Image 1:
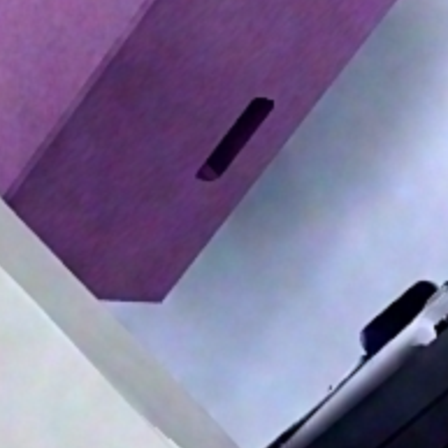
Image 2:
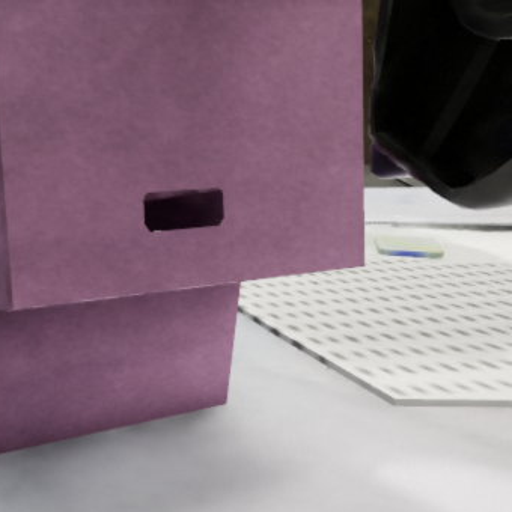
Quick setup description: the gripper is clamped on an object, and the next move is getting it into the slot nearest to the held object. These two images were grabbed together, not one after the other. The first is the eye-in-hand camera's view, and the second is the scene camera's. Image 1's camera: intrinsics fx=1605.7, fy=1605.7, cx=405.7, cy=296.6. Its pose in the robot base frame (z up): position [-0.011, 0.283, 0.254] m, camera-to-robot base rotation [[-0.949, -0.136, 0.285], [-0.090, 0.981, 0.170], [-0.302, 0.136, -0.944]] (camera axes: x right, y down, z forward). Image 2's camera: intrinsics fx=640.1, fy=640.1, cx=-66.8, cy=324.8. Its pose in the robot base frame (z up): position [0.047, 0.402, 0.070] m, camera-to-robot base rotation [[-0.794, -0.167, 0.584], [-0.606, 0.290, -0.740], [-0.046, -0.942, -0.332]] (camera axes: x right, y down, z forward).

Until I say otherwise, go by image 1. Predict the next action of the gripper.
Swing the object's back end 9 degrees to the right and 2 degrees nearer to the camera, pivoting on its leading end. Shift the object 2.4 mm further from the camera. Then guide it straight in.
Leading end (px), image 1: (394, 305)
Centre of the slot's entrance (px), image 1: (235, 140)
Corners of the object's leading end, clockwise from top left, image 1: (352, 334), (423, 273), (436, 275), (366, 335)
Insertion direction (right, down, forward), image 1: [-0.65, -0.67, 0.35]
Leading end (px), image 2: (416, 157)
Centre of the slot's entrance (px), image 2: (184, 209)
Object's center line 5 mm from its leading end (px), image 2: (463, 148)
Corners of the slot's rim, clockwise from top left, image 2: (143, 192), (222, 187), (224, 225), (145, 232)
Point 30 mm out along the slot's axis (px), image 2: (372, 185)
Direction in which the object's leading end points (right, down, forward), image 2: [-0.14, -0.09, 0.99]
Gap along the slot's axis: 34.1 mm
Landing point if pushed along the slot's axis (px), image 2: (188, 194)
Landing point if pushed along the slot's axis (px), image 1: (229, 133)
